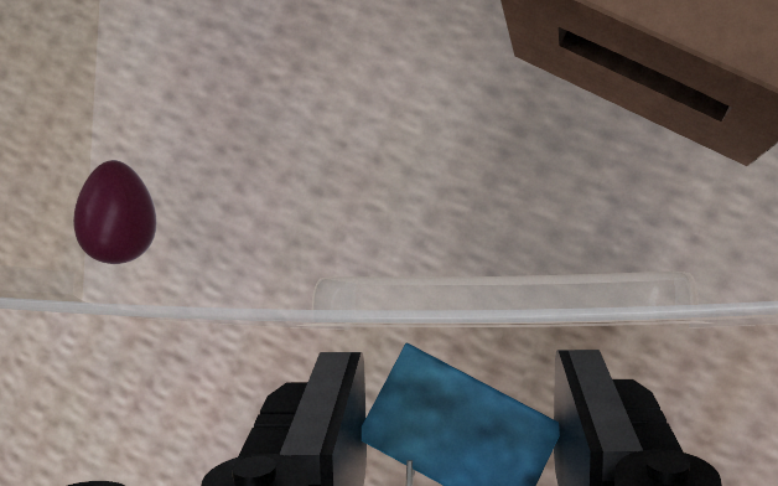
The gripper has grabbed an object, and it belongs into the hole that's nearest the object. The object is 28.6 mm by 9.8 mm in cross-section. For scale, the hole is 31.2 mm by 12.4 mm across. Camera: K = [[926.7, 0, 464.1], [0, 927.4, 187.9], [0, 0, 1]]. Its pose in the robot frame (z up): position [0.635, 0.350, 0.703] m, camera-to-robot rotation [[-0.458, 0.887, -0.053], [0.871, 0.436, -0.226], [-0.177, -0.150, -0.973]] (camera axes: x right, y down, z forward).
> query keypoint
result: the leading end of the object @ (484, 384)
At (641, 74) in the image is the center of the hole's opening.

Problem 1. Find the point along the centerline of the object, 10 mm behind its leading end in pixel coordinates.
(456, 440)
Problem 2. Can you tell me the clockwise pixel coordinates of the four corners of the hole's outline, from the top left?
(557, 25), (733, 107), (721, 121), (559, 45)
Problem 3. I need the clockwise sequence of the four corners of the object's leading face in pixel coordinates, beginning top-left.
(406, 341), (564, 425), (559, 425), (409, 347)
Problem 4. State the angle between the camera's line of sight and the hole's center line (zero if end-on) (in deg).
76
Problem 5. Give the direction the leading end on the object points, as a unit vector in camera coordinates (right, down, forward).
[0.46, -0.86, 0.23]
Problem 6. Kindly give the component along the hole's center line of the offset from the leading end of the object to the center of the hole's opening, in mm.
58.2
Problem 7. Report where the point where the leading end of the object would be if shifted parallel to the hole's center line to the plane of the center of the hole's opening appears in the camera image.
(641, 74)
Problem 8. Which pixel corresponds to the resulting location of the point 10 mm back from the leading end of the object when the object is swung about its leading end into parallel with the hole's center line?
(456, 439)
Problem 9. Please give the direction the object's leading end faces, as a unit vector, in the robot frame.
[-0.98, -0.03, -0.18]
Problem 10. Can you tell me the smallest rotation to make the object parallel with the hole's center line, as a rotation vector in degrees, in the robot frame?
[0, 10, -2]
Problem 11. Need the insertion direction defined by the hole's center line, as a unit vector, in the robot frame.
[-1.00, 0.00, 0.00]
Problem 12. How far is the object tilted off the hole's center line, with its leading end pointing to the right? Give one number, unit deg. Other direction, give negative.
0
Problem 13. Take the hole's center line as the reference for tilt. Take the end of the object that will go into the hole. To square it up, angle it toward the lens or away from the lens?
Toward the lens
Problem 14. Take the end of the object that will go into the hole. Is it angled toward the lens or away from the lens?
Away from the lens
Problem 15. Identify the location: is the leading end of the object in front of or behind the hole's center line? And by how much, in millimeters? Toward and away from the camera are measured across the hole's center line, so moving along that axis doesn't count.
0.2 mm behind
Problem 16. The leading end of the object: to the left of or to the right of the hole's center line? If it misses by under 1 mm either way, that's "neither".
neither
